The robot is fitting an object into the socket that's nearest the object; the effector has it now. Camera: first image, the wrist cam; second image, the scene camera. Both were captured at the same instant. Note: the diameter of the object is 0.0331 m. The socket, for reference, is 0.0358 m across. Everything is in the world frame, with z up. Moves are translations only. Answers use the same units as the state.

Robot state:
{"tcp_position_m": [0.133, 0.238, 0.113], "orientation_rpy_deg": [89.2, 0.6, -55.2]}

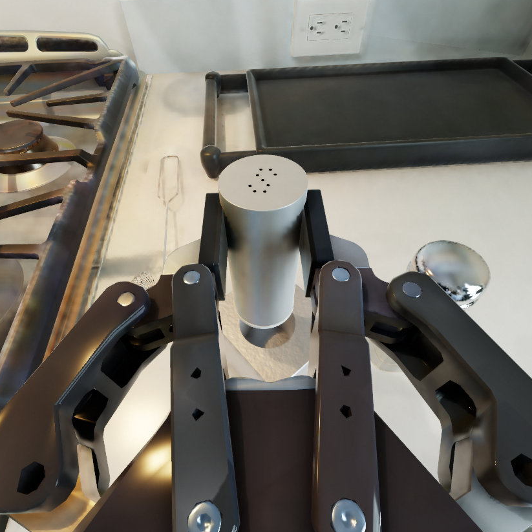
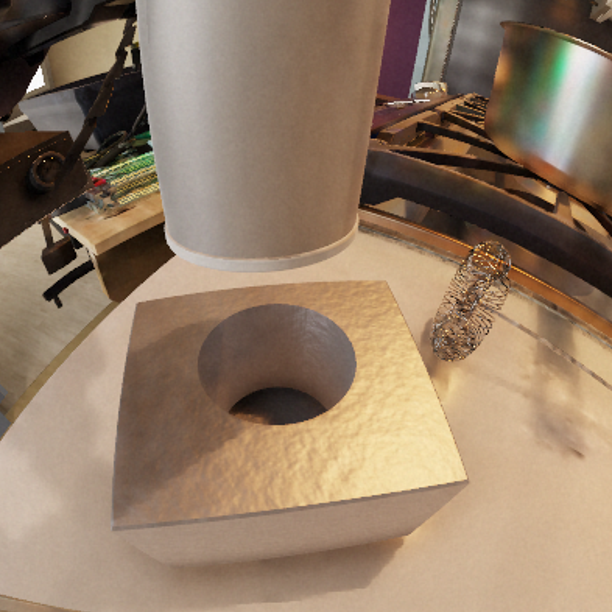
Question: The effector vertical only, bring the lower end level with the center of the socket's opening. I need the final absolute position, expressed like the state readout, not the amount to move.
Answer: [0.133, 0.238, 0.082]
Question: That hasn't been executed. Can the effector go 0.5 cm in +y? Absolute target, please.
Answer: [0.133, 0.243, 0.113]
